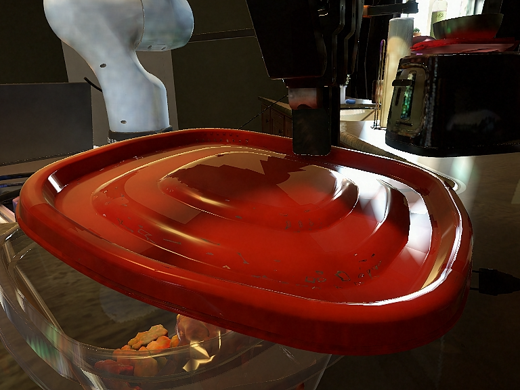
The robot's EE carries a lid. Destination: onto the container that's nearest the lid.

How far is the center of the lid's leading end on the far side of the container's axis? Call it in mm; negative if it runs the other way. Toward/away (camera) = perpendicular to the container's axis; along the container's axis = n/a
-7.6

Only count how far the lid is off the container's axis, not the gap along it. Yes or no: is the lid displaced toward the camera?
Yes

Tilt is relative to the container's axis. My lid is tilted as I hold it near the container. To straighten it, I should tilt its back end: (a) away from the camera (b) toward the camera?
a

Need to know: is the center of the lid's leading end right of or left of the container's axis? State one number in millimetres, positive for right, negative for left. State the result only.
+30.3

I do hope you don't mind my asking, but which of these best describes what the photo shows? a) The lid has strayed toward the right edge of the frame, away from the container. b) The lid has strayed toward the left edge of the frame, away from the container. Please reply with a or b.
a

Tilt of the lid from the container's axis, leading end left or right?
Left

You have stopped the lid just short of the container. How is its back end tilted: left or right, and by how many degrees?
Right, 6°

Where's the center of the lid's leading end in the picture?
(260, 190)

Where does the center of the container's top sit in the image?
(195, 221)

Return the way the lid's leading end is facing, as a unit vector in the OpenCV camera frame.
[-0.09, 0.92, 0.38]

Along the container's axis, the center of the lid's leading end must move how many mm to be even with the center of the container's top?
15.5 mm

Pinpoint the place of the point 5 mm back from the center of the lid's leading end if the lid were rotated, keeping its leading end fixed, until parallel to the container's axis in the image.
(260, 179)

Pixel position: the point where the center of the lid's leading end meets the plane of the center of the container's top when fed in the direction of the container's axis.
(261, 223)
